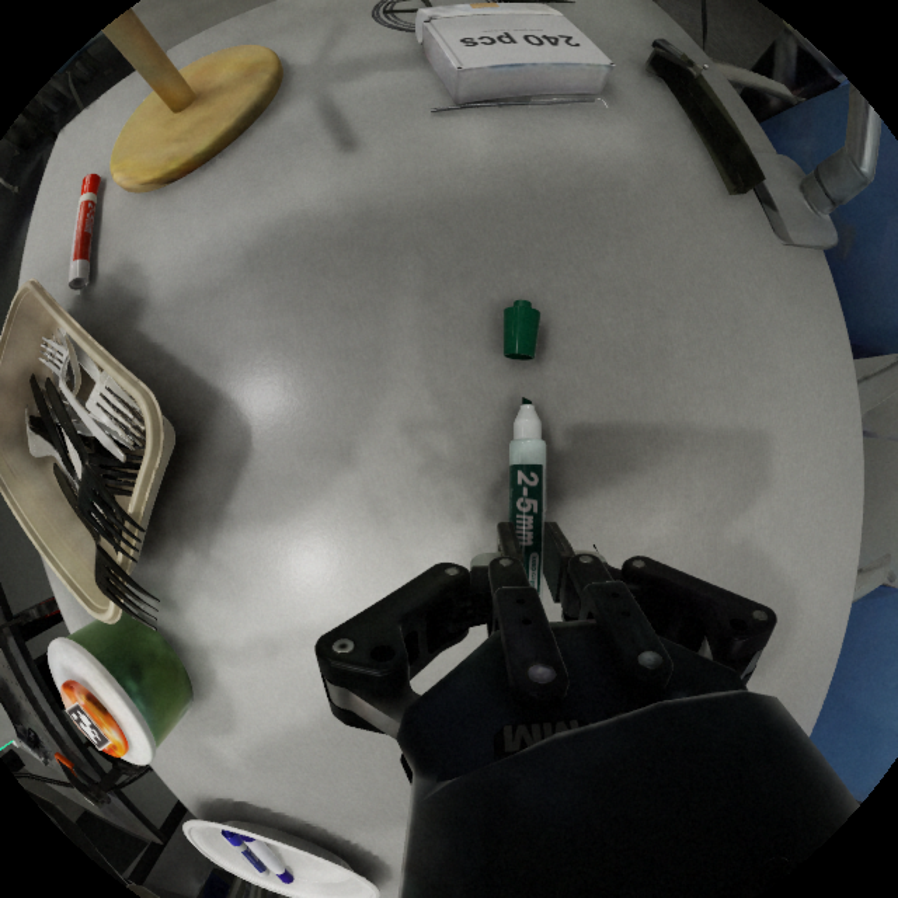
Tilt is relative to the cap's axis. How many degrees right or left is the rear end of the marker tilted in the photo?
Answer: 6° right.
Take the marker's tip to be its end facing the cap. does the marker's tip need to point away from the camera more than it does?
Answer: no
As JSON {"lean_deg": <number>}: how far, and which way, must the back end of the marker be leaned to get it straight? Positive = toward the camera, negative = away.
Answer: {"lean_deg": -10}
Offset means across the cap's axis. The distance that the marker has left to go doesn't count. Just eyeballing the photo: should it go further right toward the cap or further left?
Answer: It should go further left.
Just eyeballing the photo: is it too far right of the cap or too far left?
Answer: It's too far right.
